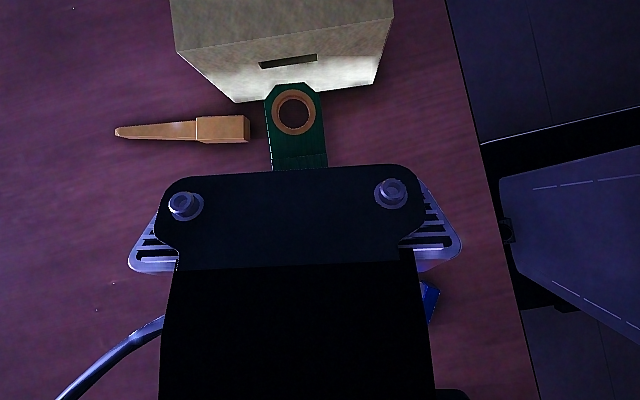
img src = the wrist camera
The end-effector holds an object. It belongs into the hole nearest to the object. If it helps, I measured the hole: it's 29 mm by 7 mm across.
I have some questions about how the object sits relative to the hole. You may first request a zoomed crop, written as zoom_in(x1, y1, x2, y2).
zoom_in(200, 20, 370, 190)
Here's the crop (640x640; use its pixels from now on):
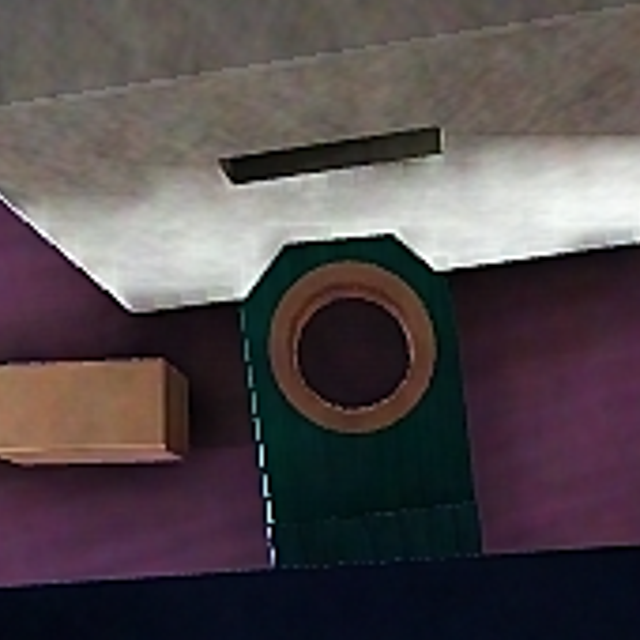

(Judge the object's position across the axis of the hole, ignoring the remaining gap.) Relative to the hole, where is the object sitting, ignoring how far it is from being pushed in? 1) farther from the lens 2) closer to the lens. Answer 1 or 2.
1

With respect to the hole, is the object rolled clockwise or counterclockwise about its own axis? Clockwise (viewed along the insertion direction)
clockwise

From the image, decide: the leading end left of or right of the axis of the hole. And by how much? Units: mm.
0.4 mm left

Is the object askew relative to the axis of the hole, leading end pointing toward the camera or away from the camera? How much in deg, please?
6.0 degrees toward

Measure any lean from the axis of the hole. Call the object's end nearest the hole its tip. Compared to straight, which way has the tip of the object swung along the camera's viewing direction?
Toward the camera
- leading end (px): (339, 244)
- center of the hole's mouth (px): (333, 156)
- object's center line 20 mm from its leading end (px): (358, 398)
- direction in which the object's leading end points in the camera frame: [-0.11, -0.98, -0.13]

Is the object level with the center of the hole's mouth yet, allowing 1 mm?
no
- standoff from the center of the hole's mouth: 10.2 mm
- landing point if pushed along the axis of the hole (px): (331, 168)
